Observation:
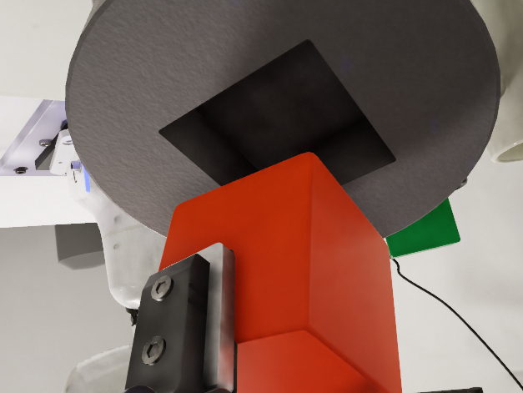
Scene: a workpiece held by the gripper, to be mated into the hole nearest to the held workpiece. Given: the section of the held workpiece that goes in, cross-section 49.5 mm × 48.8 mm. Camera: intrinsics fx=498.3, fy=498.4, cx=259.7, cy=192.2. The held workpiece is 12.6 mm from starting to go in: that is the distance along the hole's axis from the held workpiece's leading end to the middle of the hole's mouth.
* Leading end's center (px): [283, 225]
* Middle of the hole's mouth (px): [281, 146]
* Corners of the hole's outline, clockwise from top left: [156, 131], [308, 37], [397, 160], [262, 221]
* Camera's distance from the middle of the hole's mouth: 14.9 cm
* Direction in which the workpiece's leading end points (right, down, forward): [0.08, -0.76, 0.65]
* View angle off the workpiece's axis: 53°
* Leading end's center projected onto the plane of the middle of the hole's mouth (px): [282, 194]
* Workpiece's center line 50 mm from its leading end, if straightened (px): [291, 386]
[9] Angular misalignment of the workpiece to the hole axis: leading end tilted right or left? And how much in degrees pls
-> Right, 5°
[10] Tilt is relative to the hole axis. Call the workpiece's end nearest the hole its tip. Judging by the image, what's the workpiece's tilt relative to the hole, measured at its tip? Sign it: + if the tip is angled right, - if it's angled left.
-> 5°
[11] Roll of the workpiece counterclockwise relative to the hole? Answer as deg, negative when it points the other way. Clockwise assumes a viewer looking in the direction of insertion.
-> -1
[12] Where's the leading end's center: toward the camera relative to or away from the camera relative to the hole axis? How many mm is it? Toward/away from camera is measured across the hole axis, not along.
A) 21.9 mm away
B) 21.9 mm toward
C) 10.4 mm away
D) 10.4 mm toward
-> A
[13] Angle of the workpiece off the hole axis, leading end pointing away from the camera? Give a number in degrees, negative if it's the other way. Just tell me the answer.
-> 0
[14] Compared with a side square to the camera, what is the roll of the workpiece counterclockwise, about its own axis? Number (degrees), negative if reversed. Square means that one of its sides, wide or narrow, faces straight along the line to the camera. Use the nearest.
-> 35
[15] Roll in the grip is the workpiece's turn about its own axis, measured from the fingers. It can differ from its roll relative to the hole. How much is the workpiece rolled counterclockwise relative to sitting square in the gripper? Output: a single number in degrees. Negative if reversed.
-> 0
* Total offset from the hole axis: 21.9 mm
